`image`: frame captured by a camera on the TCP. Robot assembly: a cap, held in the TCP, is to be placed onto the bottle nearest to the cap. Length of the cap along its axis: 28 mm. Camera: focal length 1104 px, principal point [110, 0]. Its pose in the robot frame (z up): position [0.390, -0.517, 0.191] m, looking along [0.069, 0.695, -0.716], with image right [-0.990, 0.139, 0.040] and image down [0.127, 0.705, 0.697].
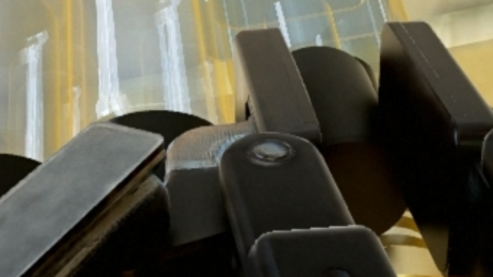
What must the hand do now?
Tilt the cap's tail end 4° to the left and 17° away from the viewer, pivoting on its leading end. Shift the cap 2.4 mm away from the viewer. Then push it straight on.
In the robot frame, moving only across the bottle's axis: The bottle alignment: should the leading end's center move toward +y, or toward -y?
+y
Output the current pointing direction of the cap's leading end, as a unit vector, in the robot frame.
[0.02, 0.30, -0.95]
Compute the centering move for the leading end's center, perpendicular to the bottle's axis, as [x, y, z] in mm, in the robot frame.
[-0.6, 2.4, 0.0]
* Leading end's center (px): [313, 96]
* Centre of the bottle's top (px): [308, 66]
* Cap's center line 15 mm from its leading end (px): [331, 147]
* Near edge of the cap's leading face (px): [301, 48]
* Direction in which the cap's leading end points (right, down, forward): [-0.02, -0.45, 0.89]
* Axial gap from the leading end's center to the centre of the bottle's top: 8.8 mm
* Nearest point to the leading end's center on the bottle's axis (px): [316, 104]
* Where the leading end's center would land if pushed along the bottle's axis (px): [304, 57]
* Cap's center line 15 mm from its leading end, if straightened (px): [329, 168]
